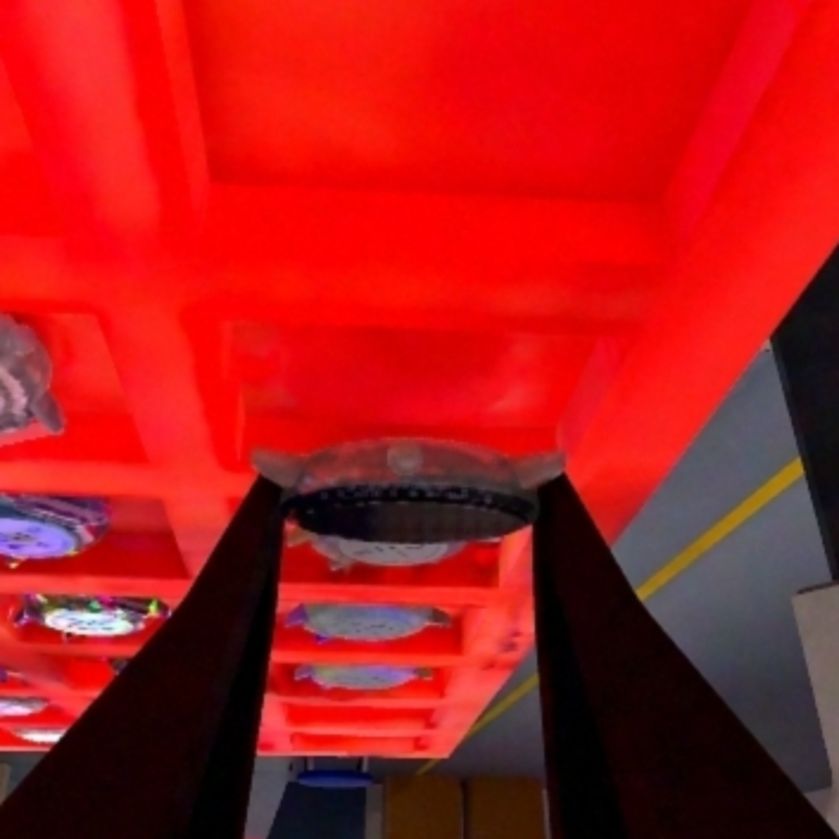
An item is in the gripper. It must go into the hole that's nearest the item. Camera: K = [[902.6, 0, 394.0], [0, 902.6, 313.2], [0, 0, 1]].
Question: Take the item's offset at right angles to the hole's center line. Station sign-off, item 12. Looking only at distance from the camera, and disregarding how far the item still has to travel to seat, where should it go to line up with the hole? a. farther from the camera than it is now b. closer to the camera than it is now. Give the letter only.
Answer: a

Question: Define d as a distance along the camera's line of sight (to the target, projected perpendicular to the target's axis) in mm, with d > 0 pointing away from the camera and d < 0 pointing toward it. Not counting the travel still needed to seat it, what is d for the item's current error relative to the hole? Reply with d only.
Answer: -6.2

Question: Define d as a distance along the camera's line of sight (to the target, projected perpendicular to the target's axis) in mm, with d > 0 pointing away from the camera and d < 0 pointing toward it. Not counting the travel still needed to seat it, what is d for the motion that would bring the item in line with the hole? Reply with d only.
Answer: 6.2

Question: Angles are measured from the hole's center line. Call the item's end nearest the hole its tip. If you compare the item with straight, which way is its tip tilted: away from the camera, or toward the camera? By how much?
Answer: Toward the camera, 10.3 degrees

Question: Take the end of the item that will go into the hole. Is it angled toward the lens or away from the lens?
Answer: Toward the lens
